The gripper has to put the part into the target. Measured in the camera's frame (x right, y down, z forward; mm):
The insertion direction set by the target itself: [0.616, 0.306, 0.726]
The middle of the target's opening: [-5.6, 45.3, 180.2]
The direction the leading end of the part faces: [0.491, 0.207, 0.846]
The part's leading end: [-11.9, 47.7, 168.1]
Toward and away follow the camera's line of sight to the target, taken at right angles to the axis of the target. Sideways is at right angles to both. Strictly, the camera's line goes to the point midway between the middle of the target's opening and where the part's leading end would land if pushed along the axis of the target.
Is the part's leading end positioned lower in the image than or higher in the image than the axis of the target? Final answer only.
Lower
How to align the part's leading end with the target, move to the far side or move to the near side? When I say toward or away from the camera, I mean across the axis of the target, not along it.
Far side
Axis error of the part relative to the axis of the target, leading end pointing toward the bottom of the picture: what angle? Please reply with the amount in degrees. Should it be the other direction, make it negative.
-6
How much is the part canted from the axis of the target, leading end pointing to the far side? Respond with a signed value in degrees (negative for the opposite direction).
10
